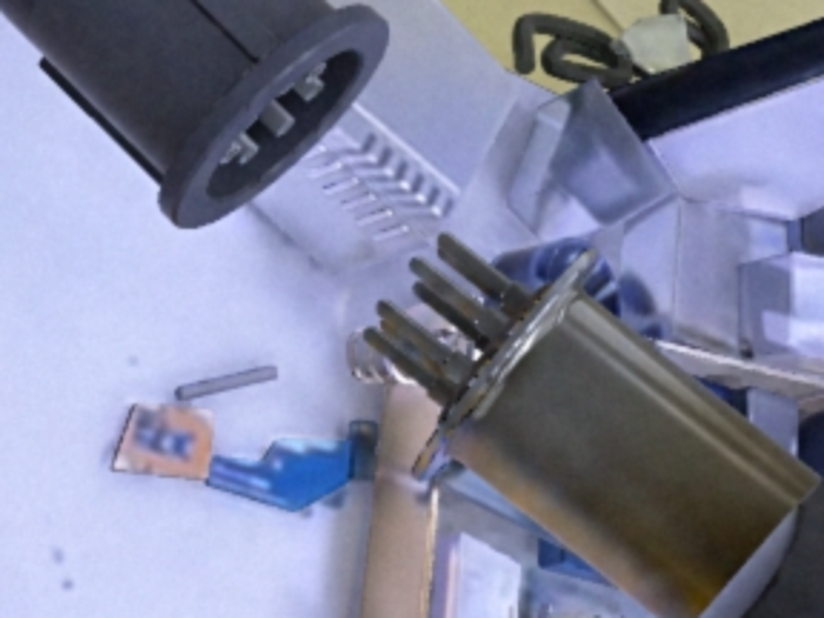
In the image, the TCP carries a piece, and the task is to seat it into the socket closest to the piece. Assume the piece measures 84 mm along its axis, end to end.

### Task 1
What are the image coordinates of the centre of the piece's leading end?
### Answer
(404, 282)
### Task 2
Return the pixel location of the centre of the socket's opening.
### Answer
(286, 126)
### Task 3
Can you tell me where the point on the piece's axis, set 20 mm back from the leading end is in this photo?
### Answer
(560, 405)
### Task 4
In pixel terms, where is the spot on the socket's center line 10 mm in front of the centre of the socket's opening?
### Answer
(354, 193)
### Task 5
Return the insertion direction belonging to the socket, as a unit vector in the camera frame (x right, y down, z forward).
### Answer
[-0.72, -0.69, 0.07]
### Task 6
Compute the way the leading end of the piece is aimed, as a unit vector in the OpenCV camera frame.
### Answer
[-0.79, -0.61, 0.07]
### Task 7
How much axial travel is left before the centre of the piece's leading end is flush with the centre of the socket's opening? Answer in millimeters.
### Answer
20.4 mm
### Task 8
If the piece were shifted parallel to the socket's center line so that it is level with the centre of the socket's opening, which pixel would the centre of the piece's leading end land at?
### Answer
(263, 143)
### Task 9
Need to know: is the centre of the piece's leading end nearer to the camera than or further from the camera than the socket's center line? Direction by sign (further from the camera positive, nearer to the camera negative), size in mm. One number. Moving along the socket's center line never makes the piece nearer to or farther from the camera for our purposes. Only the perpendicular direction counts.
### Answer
-1.7
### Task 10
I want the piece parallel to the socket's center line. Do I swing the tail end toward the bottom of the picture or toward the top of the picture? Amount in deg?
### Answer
6 degrees down
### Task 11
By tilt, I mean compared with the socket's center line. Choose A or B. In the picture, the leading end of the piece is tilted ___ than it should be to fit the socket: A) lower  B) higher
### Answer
A
